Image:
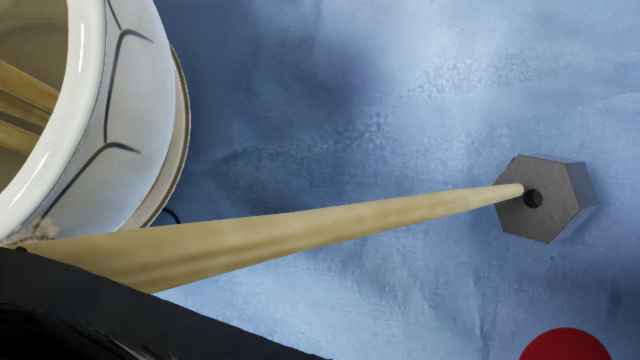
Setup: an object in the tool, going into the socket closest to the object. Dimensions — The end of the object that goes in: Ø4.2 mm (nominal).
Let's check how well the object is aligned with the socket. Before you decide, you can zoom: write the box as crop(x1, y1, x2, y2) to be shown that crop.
crop(480, 130, 580, 230)
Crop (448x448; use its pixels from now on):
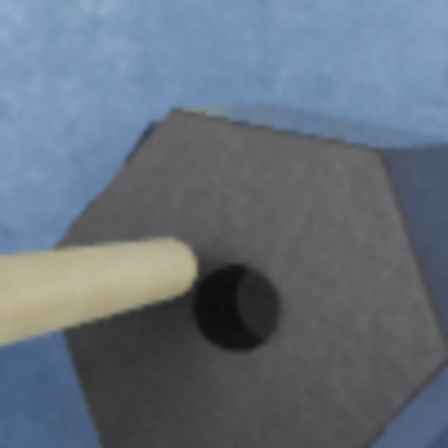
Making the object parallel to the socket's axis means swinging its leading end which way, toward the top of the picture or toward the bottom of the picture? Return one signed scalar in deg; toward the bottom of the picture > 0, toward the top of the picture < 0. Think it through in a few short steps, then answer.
Leading end at (174,266)
20 mm back along its center line: (77,285)
If it were straight, that would be at (67,284)
The difference has a component of 3.0 px toward the bottom of the picture
At about 16.07 px/mm, that's 3.0 / 16.07 = 0.2 mm
Its rear end leans asin(0.2 / 20) = 1° that way, so its leading end points toward the top of the picture
=> 1
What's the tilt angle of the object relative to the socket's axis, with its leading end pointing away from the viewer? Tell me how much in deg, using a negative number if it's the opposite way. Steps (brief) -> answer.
Leading end at (174,266)
20 mm back along its center line: (77,285)
If it were straight, that would be at (67,284)
The difference has a component of 10.1 px toward the viewer
At about 15.45 px/mm, that's 10.1 / 15.45 = 0.7 mm
Its rear end leans asin(0.7 / 20) = 2° that way, so its leading end points away from the viewer
=> 2
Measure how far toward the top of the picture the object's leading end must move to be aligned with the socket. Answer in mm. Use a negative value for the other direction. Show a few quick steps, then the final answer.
Leading end at (174,266), socket at (236,308)
Gap along the axis ≈ 21.4 mm
Pushed straight in, it lands at (271,251)
Its miss has a component of 50.0 px toward the top of the picture
Scale that way ≈ 13.6 px/mm
Offset = 50.0 / 13.6 = 3.7 mm
=> -3.7
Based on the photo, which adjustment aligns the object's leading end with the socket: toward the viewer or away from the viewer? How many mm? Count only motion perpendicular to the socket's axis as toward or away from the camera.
Away, 3.4 mm
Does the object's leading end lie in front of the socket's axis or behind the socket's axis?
In front
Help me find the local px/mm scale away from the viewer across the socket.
13.4
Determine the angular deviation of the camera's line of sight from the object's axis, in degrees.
17°
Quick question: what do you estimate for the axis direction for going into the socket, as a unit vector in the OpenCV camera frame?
[0.57, -0.04, 0.82]
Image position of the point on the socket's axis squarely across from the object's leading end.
(137,328)
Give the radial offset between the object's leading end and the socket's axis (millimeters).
5.0 mm
